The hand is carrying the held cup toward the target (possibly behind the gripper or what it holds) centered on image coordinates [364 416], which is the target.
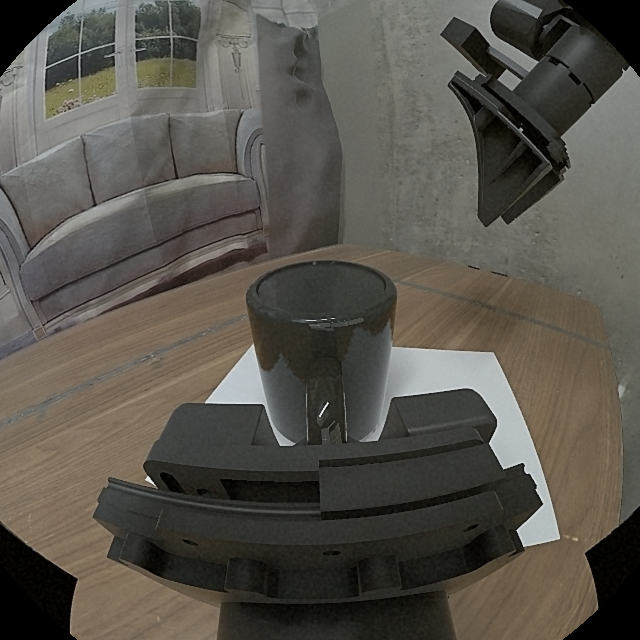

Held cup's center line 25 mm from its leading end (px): (324, 381)
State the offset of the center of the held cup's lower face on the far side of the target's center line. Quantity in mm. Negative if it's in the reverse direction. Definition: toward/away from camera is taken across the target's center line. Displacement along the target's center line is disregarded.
9.0
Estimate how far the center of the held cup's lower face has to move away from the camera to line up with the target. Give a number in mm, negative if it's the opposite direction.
-9.0
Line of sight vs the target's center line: 44°
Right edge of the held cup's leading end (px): (382, 403)
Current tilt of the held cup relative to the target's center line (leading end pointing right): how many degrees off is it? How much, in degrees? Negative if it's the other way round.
-1
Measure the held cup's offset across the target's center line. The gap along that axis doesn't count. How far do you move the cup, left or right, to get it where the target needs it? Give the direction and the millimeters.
30.9 mm right
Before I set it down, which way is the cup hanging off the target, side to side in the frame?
Left
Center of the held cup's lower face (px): (325, 403)
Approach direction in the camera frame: [0.05, 0.90, 0.44]
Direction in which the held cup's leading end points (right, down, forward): [0.04, 0.86, 0.50]
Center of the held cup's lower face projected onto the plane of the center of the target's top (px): (325, 408)
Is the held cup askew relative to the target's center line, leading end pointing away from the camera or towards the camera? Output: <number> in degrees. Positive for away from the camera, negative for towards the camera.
4
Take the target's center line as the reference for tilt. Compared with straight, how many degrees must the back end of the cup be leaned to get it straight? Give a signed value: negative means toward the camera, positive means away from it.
+4°
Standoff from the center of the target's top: 5.7 mm
